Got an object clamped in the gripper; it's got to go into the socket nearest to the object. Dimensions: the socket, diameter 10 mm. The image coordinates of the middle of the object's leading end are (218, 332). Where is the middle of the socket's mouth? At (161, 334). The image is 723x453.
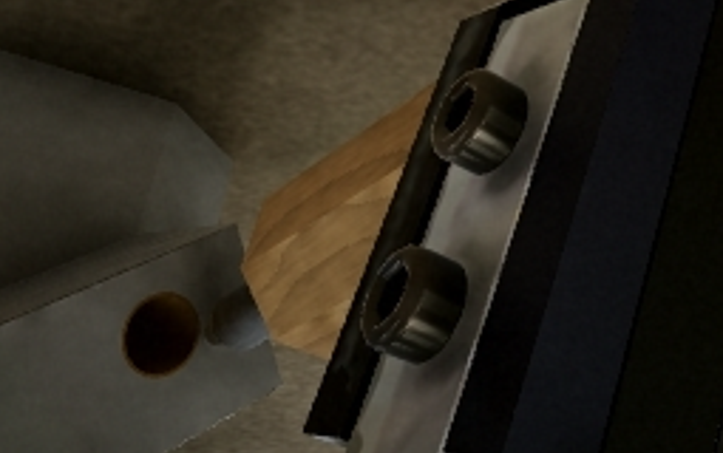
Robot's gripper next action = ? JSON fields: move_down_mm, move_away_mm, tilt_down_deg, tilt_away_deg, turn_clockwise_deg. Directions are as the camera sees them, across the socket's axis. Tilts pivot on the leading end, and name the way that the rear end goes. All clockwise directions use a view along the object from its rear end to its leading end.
{"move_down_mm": 0.2, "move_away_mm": -7.0, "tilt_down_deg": 14, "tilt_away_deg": 7, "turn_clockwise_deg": 0}
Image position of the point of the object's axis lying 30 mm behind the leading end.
(329, 267)
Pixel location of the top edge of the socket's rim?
(166, 295)
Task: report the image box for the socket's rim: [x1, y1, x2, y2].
[125, 296, 196, 373]
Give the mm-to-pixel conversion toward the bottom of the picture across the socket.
7.8
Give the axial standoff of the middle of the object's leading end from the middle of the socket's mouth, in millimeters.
2.4 mm
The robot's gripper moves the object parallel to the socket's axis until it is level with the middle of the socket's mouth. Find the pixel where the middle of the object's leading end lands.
(209, 332)
